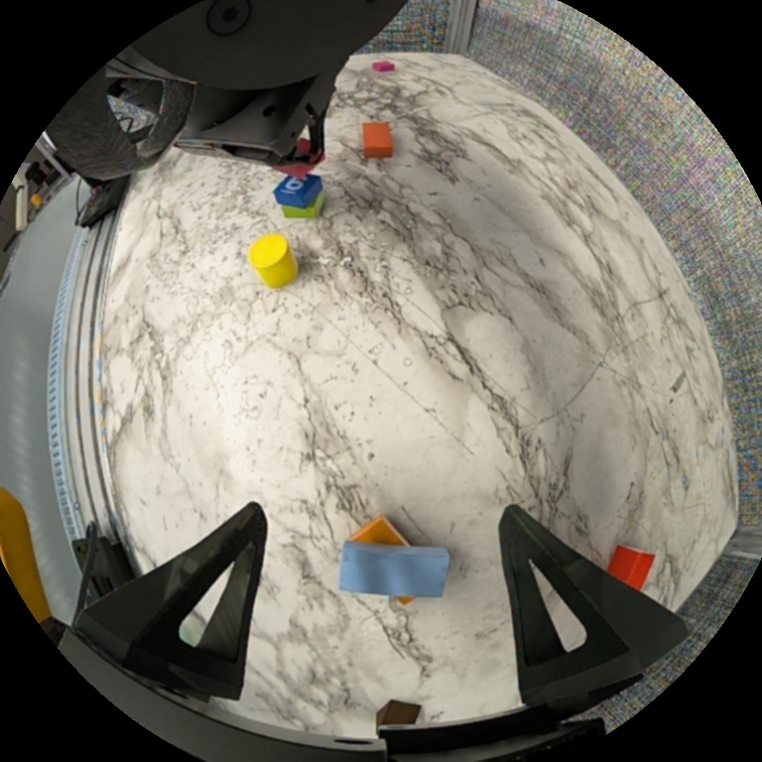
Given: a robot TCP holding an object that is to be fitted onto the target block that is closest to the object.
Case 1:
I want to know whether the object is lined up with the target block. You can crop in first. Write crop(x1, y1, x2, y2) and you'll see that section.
crop(240, 130, 340, 230)
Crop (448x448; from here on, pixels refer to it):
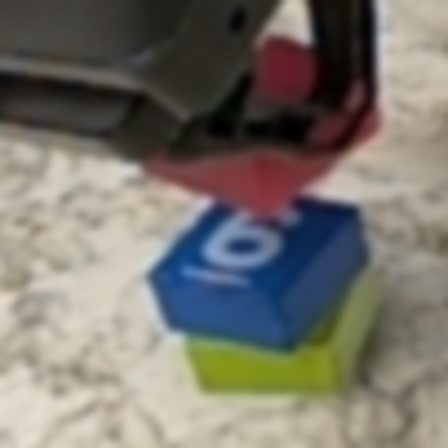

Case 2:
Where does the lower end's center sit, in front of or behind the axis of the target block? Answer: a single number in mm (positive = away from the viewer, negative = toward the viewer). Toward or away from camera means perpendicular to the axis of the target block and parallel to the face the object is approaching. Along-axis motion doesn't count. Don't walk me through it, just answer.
-2

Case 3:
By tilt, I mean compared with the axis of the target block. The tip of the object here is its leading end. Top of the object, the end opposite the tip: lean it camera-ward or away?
Away

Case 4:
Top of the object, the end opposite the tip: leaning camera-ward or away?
Camera-ward

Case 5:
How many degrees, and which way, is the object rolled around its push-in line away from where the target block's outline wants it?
9.1° clockwise.

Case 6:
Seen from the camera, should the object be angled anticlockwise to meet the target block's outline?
Yes
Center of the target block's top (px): (251, 236)
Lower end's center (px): (260, 150)
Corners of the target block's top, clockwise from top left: (230, 180), (363, 202), (276, 300), (140, 275)
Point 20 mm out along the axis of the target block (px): (228, 154)
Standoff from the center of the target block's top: 20 mm
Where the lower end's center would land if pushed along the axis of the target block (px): (282, 233)
